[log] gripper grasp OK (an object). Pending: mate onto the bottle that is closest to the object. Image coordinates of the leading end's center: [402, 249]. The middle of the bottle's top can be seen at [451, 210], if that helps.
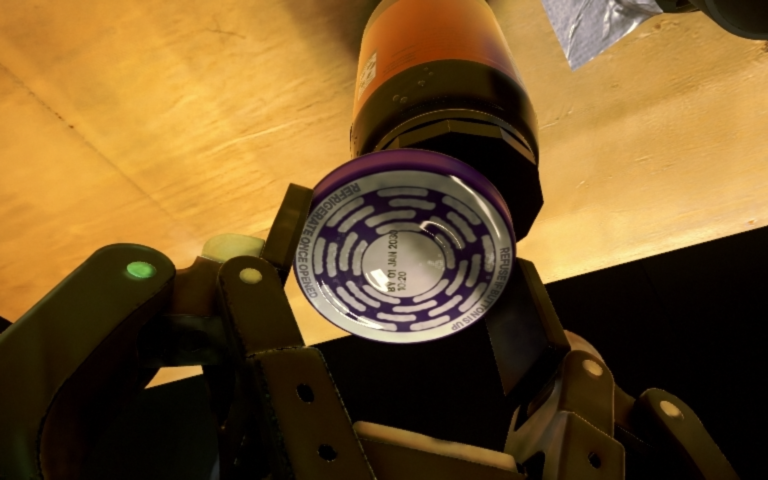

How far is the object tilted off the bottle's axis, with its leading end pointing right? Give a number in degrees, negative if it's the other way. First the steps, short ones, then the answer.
Leading end at [402, 249]
10 mm back along its center line: [403, 269]
If it were straight, that would be at [403, 274]
The difference has a component of 0.7 px right
At about 3.44 px/mm, that's 0.7 / 3.44 = 0.2 mm
Its rear end leans asin(0.2 / 10) = 1° that way, so its leading end points left
Final answer: -1

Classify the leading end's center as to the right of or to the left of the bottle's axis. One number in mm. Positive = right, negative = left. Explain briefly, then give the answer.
Leading end at [402, 249], bottle at [451, 210]
Gap along the axis ≈ 17.1 mm
Pushed straight on, it lands at [401, 212]
Its miss has a component of 50.0 px left
Scale that way ≈ 3.02 px/mm
Offset = 50.0 / 3.02 = 16.6 mm
Final answer: -16.6

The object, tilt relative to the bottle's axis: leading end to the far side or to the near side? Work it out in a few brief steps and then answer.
If it were straight, the object would be seen about 46° from end-on
It's seen about 36° from end-on
Its rear end leans 46 - 36 = 10° to the near side, so its leading end points to the far side
Final answer: Far side
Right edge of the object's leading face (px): [513, 238]
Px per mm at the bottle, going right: 3.0
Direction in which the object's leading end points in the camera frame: [0.01, -0.57, 0.82]
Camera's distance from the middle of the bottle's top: 15.4 cm
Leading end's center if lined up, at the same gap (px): [457, 247]
